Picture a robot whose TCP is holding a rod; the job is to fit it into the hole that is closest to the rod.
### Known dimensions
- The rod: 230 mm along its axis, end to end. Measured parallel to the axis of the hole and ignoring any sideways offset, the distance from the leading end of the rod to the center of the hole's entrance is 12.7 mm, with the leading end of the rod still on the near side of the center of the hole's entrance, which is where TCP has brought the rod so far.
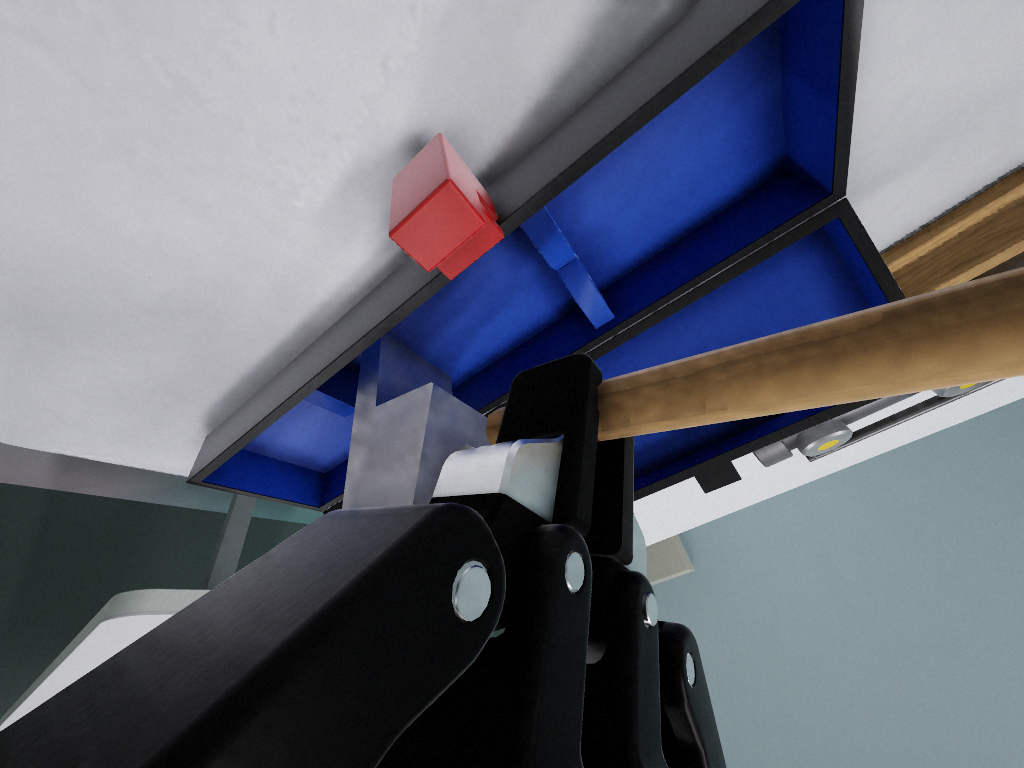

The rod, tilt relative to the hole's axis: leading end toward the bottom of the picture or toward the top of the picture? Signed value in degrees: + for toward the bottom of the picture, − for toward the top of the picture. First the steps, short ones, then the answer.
Leading end at (499, 432)
50 mm back along its center line: (696, 390)
If it were straight, that would be at (695, 373)
The difference has a component of 17.8 px toward the bottom of the picture
At about 5.18 px/mm, that's 17.8 / 5.18 = 3.4 mm
Its back end leans asin(3.4 / 50) = 4° that way, so its leading end points toward the top of the picture
Answer: -4
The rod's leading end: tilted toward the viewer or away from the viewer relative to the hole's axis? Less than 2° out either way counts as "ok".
away
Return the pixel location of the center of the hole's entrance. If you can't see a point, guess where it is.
(471, 468)
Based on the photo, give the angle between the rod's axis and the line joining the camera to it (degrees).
48°
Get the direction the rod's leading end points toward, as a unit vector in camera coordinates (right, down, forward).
[-0.75, 0.24, 0.61]
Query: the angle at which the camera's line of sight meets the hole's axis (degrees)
51°
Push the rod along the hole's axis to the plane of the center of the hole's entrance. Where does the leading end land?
(465, 442)
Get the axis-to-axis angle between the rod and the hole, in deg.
9°
